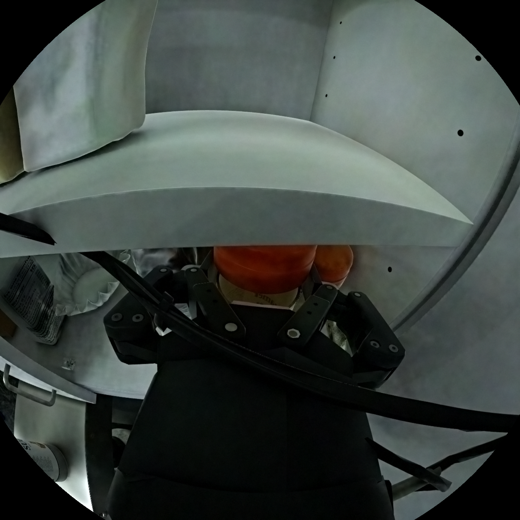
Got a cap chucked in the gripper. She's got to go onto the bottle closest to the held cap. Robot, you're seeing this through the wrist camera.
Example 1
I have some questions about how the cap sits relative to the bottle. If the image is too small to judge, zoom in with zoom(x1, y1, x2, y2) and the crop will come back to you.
zoom(170, 200, 330, 360)
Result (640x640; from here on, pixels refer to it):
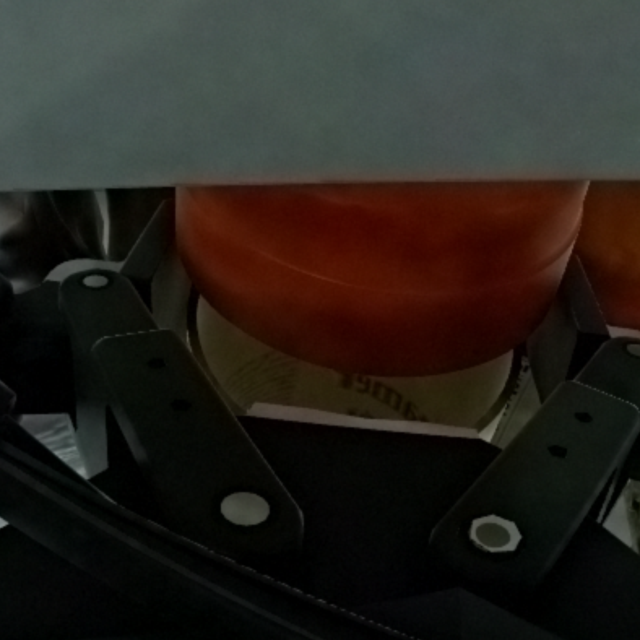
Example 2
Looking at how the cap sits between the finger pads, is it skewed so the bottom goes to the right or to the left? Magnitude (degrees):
Left, 1 degree
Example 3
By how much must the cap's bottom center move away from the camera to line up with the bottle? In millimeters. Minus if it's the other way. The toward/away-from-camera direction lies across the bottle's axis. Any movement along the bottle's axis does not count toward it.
-7
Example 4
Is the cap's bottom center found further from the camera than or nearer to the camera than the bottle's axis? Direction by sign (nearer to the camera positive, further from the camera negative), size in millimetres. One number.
-7
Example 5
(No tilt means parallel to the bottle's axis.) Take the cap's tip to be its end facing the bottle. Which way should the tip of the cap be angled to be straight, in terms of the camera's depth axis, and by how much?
Away from the camera, 7°
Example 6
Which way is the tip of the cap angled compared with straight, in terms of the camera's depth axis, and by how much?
Toward the camera, 7°
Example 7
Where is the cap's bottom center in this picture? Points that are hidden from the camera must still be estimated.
x=369, y=234
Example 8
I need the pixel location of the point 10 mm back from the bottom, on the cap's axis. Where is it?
x=377, y=192
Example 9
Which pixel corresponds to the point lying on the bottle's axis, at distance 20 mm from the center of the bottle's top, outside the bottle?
x=369, y=245
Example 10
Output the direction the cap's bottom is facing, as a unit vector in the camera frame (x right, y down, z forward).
[-0.14, 0.79, 0.60]
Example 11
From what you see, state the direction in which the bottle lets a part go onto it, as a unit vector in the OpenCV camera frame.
[-0.13, 0.71, 0.69]
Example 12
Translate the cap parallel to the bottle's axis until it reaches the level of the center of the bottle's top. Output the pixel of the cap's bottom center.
x=358, y=291
